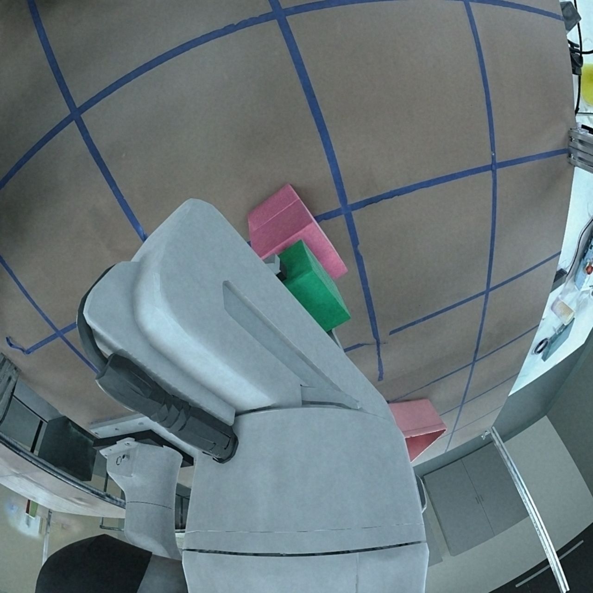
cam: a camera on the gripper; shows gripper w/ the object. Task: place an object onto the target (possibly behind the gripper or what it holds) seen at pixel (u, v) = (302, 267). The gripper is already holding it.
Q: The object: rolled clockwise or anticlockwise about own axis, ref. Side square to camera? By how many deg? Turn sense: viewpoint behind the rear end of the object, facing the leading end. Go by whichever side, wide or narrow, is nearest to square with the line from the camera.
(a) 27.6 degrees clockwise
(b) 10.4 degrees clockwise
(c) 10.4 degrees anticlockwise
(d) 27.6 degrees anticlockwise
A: d
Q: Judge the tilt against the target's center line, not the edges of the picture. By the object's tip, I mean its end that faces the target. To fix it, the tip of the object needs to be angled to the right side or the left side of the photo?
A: It needs to be angled to the left side.
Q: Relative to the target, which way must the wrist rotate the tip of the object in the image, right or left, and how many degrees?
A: Left, 2.6 degrees
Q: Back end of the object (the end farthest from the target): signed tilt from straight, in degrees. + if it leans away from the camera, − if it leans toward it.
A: -5.5°
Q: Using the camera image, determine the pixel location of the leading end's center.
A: (291, 279)
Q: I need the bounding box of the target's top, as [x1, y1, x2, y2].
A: [251, 221, 348, 307]
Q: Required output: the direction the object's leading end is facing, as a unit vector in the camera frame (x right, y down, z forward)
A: [-0.09, -0.53, 0.84]
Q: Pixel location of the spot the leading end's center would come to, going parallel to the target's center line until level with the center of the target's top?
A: (289, 271)
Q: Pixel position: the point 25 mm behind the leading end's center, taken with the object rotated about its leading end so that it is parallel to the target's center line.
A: (296, 298)
